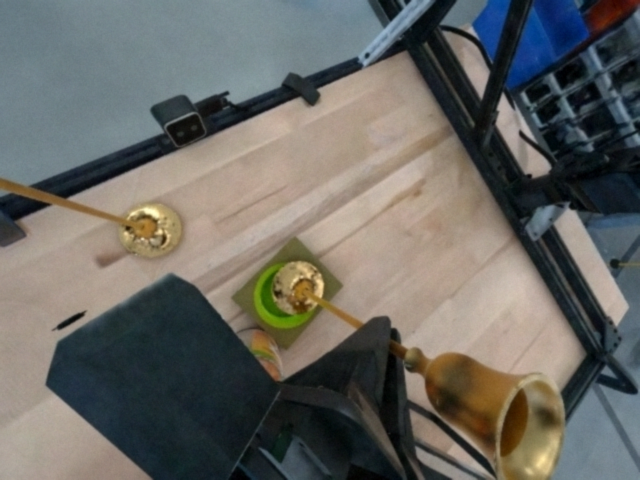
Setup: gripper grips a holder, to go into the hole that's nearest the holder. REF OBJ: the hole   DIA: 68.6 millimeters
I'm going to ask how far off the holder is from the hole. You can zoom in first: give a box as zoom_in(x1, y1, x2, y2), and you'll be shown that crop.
zoom_in(220, 190, 450, 420)
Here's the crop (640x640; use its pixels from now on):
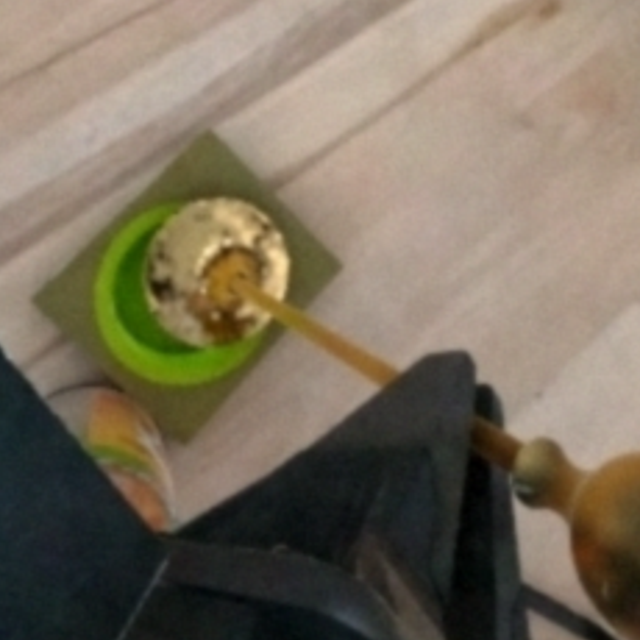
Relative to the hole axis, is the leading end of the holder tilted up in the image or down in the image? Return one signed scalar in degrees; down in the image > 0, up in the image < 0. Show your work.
Leading end at (217, 270)
50 mm back along its center line: (252, 292)
If it were straight, that would be at (238, 284)
The difference has a component of 9.0 px down in the image
At about 2.65 px/mm, that's 9.0 / 2.65 = 3.4 mm
Its tail end leans asin(3.4 / 50) = 4° that way, so its leading end points up in the image
=> -4
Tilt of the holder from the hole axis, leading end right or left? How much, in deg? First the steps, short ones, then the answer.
Leading end at (217, 270)
50 mm back along its center line: (252, 292)
If it were straight, that would be at (238, 284)
The difference has a component of 13.9 px right
At about 2.55 px/mm, that's 13.9 / 2.55 = 5.5 mm
Its tail end leans asin(5.5 / 50) = 6° that way, so its leading end points left
=> Left, 6 deg
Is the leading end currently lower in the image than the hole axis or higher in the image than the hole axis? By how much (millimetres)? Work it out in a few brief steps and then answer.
Leading end at (217, 270), hole at (188, 291)
Gap along the axis ≈ 4.4 mm
Pushed straight in, it lands at (215, 269)
Its miss has a component of 21.0 px up in the image
Scale that way ≈ 2.19 px/mm
Offset = 21.0 / 2.19 = 9.6 mm
=> Higher, 9.6 mm
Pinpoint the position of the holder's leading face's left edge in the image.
(142, 274)
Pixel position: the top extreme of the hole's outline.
(189, 216)
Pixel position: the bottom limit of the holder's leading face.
(214, 345)
